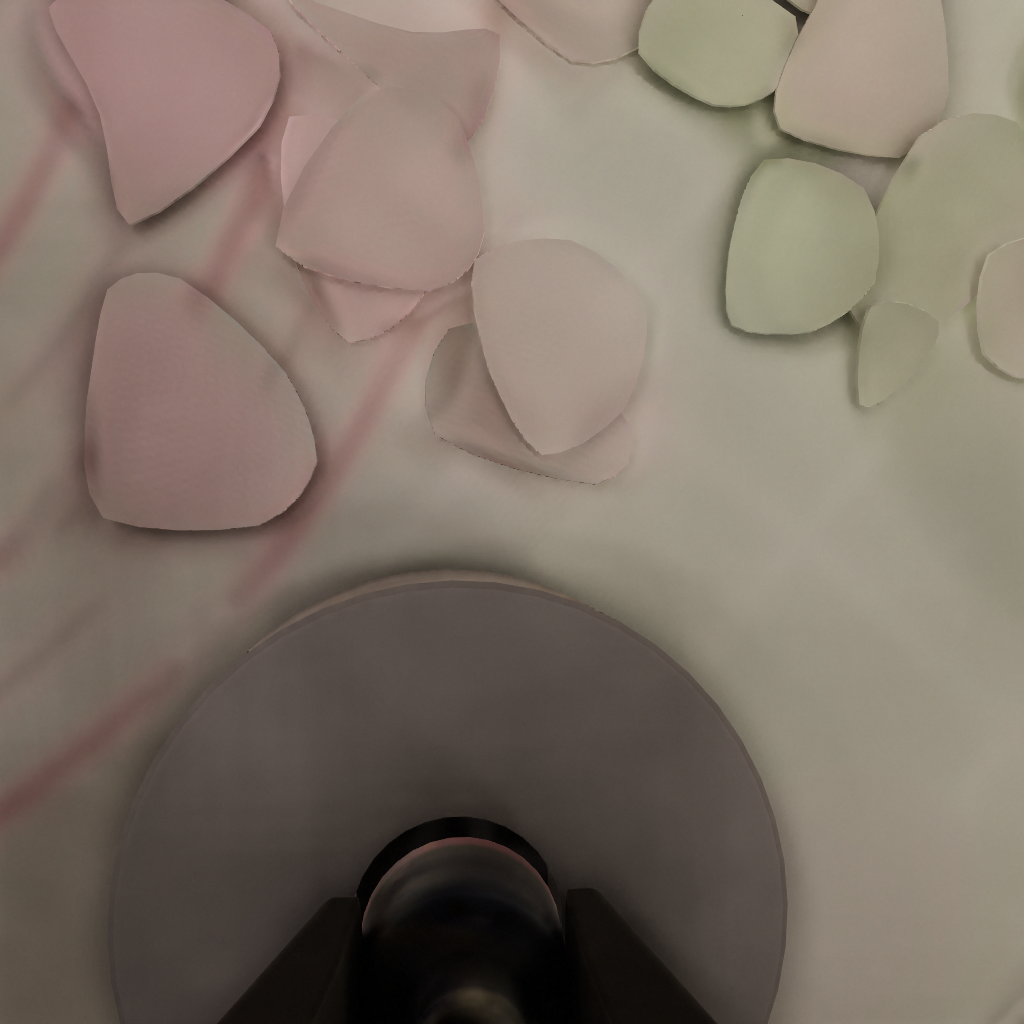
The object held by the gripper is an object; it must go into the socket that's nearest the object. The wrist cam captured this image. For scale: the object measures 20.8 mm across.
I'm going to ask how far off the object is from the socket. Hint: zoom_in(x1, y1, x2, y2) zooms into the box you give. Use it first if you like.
zoom_in(280, 674, 630, 1024)
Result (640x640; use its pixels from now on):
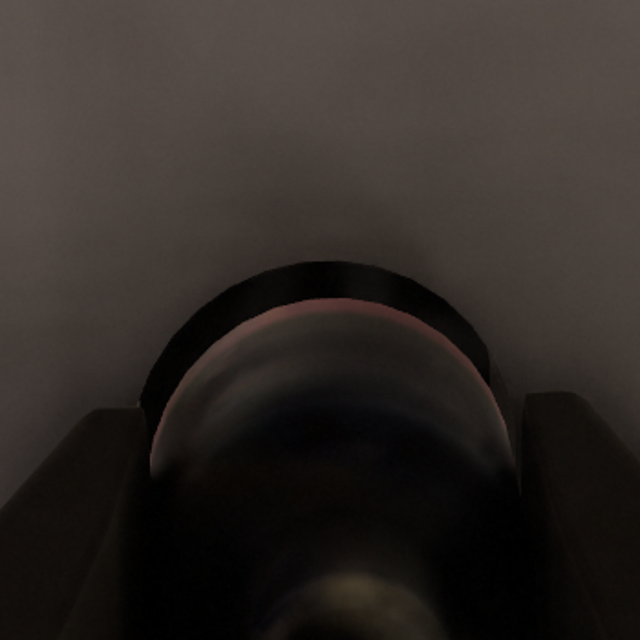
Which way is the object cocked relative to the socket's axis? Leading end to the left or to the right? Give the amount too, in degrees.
1° right
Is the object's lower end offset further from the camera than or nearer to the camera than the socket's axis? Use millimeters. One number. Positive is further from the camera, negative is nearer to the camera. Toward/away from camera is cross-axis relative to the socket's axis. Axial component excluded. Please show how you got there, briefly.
Leading end at (331, 481), socket at (324, 454)
Gap along the axis ≈ 3.6 mm
Pushed straight in, it lands at (328, 458)
Its miss has a component of 5.0 px further from the camera
Scale that way ≈ 16.93 px/mm
Offset = 5.0 / 16.93 = 0.3 mm
Answer: 0.3
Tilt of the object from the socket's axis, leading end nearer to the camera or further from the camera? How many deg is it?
5° further
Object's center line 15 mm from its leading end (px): (338, 572)
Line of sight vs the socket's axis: 20°
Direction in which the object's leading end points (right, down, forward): [-0.07, 0.08, 0.99]
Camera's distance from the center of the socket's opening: 12.8 cm
